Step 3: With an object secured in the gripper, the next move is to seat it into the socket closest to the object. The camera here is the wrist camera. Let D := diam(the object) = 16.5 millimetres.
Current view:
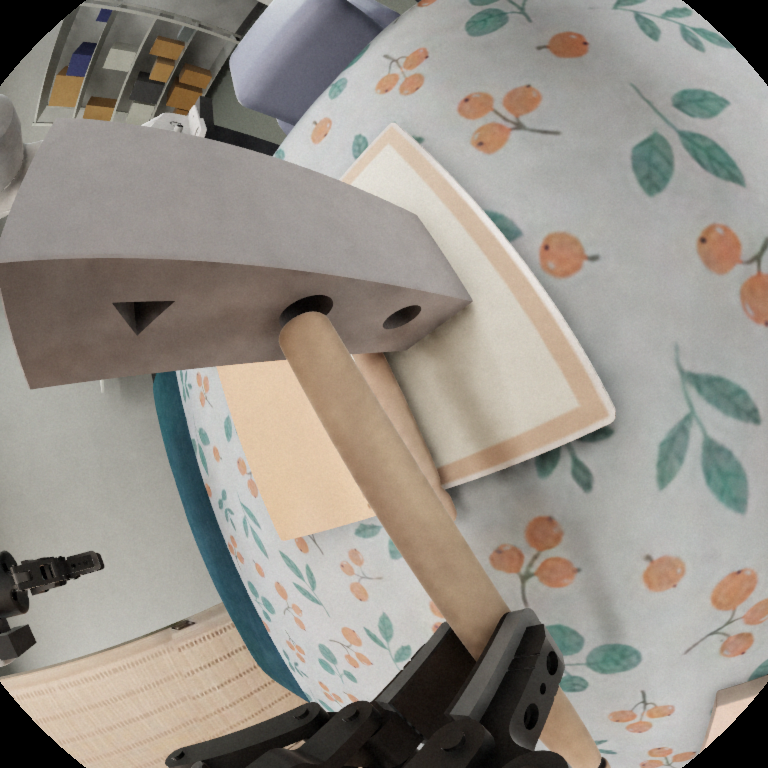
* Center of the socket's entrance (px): [306, 312]
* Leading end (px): [298, 322]
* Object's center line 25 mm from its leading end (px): [337, 391]
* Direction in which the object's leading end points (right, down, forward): [-0.52, -0.83, 0.21]
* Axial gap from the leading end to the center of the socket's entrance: 1.7 mm
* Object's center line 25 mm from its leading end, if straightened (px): [329, 396]
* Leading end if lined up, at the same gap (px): [308, 317]
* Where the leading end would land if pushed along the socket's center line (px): [296, 317]

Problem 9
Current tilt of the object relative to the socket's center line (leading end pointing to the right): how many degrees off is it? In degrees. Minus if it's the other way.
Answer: -6

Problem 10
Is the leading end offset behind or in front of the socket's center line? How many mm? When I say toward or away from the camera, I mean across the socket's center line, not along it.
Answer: Behind, 0.3 mm
